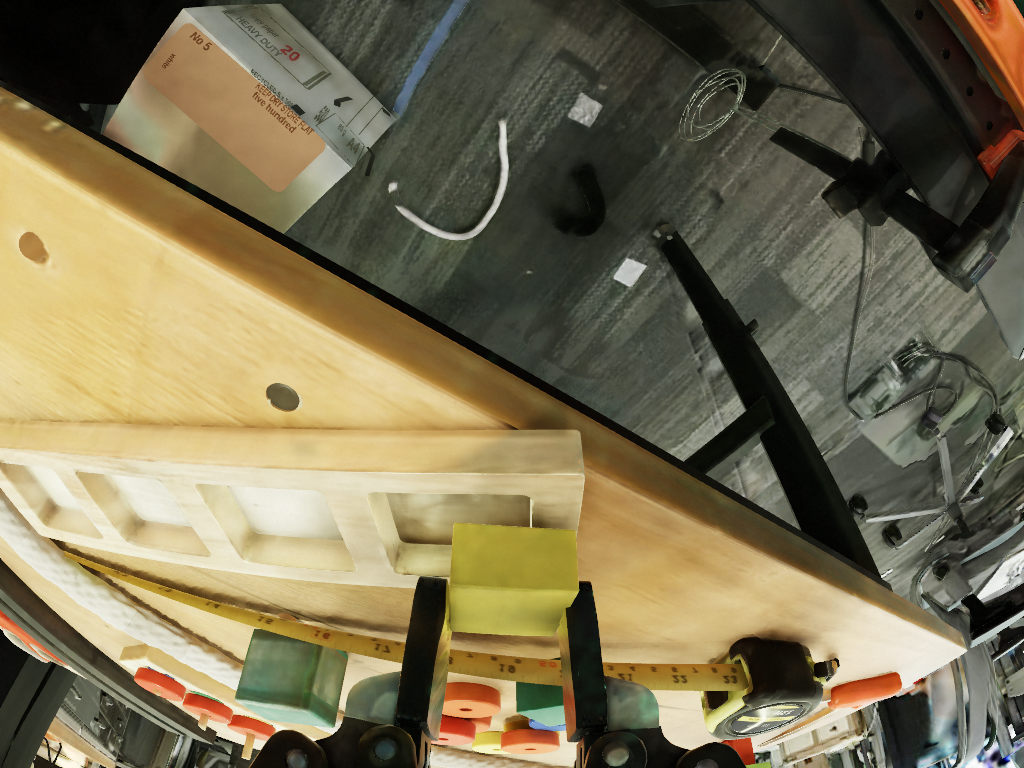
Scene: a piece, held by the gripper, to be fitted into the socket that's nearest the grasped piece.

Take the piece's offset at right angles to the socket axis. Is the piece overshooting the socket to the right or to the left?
right

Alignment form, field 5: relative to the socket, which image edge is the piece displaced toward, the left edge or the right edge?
Right edge

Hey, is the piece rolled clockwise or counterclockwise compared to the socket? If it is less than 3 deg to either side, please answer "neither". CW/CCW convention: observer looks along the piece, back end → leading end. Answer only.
Clockwise

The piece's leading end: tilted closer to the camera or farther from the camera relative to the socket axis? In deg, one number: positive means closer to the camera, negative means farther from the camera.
+6

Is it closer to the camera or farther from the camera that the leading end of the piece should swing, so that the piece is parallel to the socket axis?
Farther

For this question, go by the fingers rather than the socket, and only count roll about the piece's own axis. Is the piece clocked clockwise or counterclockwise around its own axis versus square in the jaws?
Clockwise
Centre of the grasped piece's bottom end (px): (508, 556)
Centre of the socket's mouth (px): (455, 539)
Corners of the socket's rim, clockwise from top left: (365, 490), (532, 492), (530, 577), (394, 574)
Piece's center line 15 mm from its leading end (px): (507, 611)
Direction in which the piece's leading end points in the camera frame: [0.01, -0.70, 0.71]
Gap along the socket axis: 0.005 m
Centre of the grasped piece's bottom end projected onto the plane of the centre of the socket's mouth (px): (508, 541)
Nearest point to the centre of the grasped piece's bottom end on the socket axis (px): (453, 554)
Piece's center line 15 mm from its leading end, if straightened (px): (507, 608)
